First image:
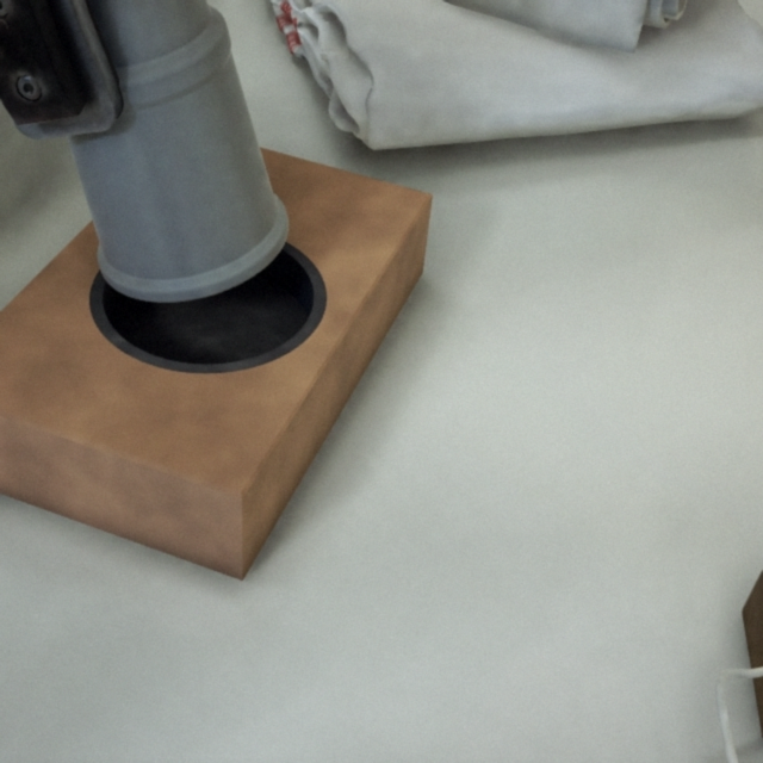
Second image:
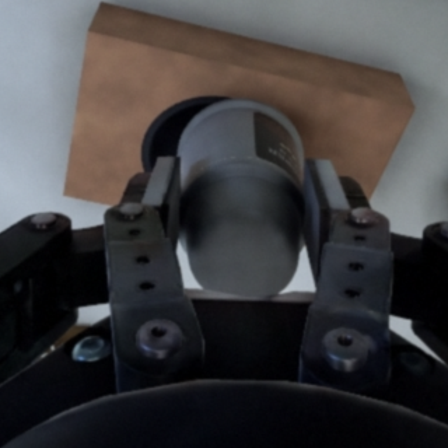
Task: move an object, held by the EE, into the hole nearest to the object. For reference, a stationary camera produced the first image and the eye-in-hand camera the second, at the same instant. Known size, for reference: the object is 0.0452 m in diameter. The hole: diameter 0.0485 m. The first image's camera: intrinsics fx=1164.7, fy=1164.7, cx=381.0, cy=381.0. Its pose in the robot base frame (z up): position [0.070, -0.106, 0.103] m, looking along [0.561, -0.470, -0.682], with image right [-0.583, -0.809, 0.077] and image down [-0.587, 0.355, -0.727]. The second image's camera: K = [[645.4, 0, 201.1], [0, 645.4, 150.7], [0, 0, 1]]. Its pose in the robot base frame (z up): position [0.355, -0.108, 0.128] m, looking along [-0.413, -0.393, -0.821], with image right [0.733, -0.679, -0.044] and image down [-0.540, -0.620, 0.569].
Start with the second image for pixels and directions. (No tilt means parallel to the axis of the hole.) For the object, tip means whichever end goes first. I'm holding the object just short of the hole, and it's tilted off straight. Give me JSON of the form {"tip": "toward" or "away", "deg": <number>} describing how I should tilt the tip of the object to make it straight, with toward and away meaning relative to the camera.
{"tip": "toward", "deg": 13}

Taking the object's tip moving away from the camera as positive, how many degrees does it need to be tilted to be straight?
-13°

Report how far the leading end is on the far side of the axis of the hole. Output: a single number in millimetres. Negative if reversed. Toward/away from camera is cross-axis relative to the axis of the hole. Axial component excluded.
-5

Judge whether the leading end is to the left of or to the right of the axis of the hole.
right

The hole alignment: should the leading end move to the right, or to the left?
left

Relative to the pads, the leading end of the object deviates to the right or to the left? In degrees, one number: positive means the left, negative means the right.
0
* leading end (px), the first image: [195, 244]
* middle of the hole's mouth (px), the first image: [209, 293]
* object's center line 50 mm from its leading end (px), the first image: [134, 46]
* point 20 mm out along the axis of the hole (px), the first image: [207, 222]
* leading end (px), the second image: [239, 157]
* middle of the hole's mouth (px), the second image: [213, 158]
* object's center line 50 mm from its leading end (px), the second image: [241, 222]
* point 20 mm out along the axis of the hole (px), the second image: [211, 192]
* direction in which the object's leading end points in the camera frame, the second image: [0.04, -0.37, 0.93]
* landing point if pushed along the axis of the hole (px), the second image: [239, 147]
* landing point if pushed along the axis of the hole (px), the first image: [196, 265]

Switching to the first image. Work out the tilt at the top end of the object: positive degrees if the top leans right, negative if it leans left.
-13°

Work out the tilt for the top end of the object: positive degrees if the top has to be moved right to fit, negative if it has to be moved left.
+13°
